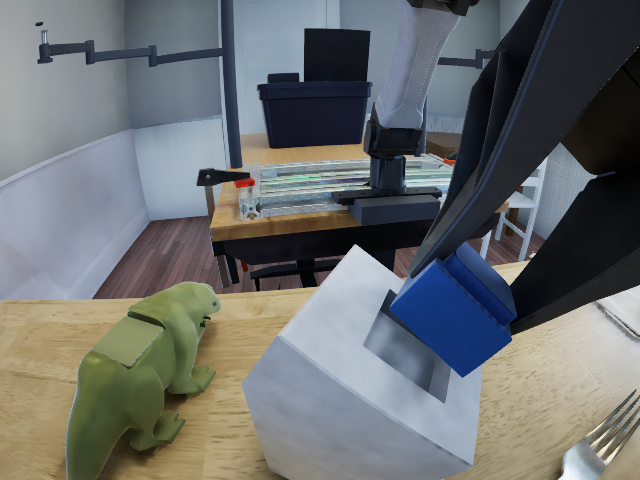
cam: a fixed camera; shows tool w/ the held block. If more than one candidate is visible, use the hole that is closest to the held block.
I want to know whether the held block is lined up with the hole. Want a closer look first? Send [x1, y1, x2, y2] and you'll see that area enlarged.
[320, 240, 520, 440]
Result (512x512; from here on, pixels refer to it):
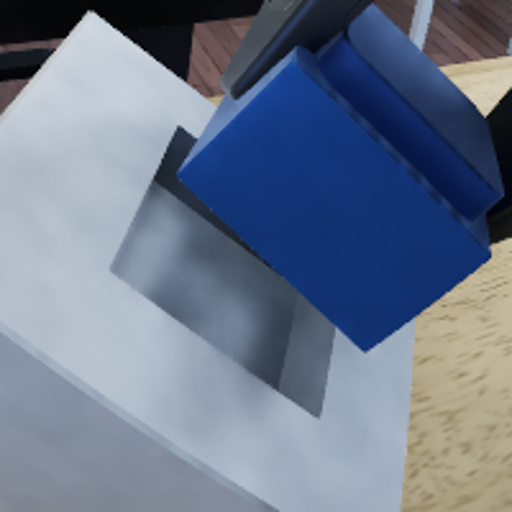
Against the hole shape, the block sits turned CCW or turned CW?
CW
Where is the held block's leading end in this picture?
(293,207)
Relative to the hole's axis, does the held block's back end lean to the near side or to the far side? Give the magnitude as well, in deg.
far side, 6.5 degrees
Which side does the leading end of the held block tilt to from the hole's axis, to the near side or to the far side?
near side
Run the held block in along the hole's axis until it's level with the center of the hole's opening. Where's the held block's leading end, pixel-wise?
(256,239)
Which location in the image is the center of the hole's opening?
(245,262)
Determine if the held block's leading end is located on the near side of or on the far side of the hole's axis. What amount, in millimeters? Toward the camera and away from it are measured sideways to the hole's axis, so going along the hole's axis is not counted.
far side, 5 mm
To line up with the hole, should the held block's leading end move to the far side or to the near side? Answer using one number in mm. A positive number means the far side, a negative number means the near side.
-5
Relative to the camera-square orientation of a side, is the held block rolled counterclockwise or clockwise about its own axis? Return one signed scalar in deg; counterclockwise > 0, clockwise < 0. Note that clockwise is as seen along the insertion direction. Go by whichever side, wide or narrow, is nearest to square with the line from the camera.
15.0
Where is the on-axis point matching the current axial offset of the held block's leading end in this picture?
(283,229)
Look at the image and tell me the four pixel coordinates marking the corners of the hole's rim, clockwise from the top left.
(178,124), (345,253), (320,420), (107,269)
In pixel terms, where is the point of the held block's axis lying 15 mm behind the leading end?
(375,132)
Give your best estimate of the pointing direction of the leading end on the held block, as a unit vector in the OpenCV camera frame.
[-0.54, 0.71, 0.46]
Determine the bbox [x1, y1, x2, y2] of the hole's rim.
[107, 124, 345, 420]
